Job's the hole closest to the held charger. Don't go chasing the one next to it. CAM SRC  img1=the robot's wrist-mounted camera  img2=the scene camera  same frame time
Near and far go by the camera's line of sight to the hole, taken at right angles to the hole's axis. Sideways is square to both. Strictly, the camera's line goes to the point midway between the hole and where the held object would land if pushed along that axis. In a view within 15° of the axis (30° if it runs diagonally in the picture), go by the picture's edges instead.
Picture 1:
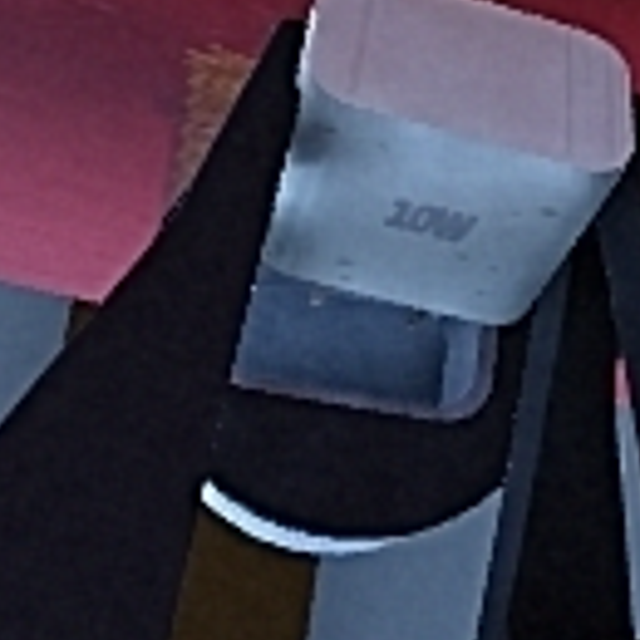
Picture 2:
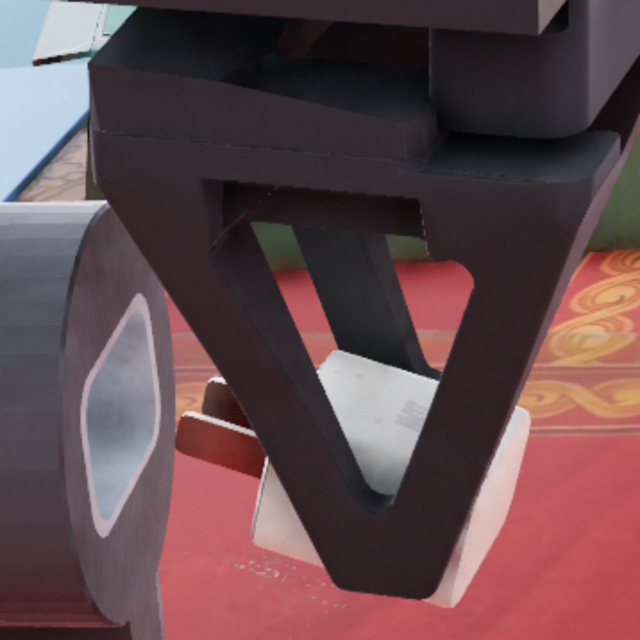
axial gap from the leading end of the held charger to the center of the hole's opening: 1.1 cm
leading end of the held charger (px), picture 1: (365, 300)

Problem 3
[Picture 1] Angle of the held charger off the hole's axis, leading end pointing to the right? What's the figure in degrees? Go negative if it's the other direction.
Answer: -1

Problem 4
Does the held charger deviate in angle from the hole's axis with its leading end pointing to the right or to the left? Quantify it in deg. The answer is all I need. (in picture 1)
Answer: 1 degree left
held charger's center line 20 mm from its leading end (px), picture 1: (407, 212)

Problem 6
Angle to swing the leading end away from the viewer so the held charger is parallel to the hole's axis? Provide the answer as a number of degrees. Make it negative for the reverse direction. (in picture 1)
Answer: +18
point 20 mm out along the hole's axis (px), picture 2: (255, 412)
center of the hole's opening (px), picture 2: (122, 413)
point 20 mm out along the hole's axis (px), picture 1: (374, 277)
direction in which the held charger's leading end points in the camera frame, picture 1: [-0.30, 0.59, 0.75]
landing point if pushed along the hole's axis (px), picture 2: (121, 412)

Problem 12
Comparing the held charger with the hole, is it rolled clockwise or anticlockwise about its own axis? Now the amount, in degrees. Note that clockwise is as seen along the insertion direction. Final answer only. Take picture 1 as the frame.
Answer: 2 degrees clockwise
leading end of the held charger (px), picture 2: (191, 412)
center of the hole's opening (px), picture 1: (356, 318)

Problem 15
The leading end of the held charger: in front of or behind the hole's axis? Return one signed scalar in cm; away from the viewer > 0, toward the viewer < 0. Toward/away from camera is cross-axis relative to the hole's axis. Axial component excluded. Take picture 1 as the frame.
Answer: 0.0
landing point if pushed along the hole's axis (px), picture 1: (356, 320)
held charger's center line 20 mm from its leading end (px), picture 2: (321, 453)

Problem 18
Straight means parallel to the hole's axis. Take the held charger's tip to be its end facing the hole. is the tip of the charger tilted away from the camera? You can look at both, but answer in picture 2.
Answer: no
